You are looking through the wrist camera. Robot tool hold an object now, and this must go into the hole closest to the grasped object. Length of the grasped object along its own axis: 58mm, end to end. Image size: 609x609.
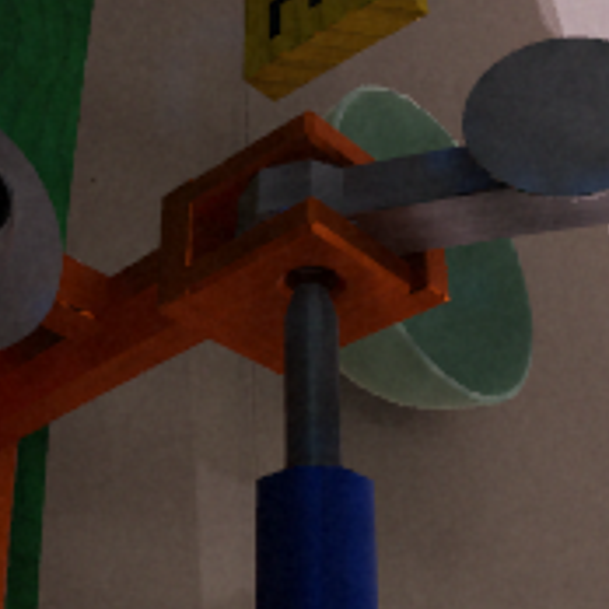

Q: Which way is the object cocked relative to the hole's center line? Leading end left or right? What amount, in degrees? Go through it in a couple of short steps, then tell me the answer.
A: Leading end at [310, 289]
30 mm back along its center line: [314, 538]
If it were straight, that would be at [314, 538]
The difference has a component of 0.3 px right
At about 9.77 px/mm, that's 0.3 / 9.77 = 0.0 mm
Its rear end leans asin(0.0 / 30) = 0° that way
Final answer: 0°
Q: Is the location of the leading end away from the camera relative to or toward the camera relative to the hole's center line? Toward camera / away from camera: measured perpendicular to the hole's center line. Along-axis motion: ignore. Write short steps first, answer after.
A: Leading end at [310, 289], hole at [311, 284]
Gap along the axis ≈ 3.7 mm
Pushed straight in, it lands at [309, 262]
Its miss has a component of 21.9 px toward the camera
Scale that way ≈ 4.67 px/mm
Offset = 21.9 / 4.67 = 4.7 mm
Final answer: toward
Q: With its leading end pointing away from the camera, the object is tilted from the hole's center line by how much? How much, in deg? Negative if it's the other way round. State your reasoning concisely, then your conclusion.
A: If it were straight, the object would be seen about 57° from end-on
It's seen about 57° from end-on
Its rear end leans 57 - 57 = 0°
Final answer: 0
